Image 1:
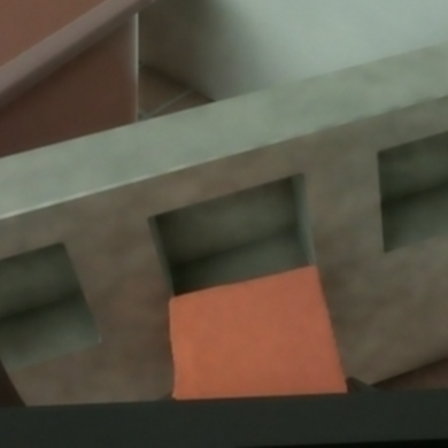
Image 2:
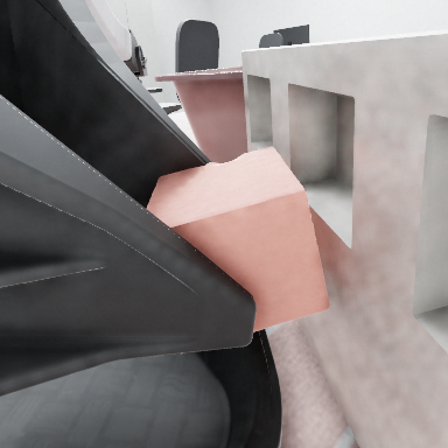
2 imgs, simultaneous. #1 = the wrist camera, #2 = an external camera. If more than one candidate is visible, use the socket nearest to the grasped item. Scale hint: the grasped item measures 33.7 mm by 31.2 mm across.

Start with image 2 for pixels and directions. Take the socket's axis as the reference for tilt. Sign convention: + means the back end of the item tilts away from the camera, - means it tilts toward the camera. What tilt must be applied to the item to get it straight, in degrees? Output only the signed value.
-10
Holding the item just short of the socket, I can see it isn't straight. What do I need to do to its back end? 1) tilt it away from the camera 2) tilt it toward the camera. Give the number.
2
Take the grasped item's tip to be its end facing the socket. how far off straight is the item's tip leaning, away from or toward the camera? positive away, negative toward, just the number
-10°
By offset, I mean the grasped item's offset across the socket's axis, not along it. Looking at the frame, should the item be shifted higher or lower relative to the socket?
Higher
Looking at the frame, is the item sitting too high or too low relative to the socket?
Too low
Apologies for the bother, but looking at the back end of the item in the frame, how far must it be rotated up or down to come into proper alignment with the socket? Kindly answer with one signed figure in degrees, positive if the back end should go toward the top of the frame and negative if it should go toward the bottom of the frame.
+6°
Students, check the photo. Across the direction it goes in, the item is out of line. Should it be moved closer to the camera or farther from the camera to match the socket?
Closer
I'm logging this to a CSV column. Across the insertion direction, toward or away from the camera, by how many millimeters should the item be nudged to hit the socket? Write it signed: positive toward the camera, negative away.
8
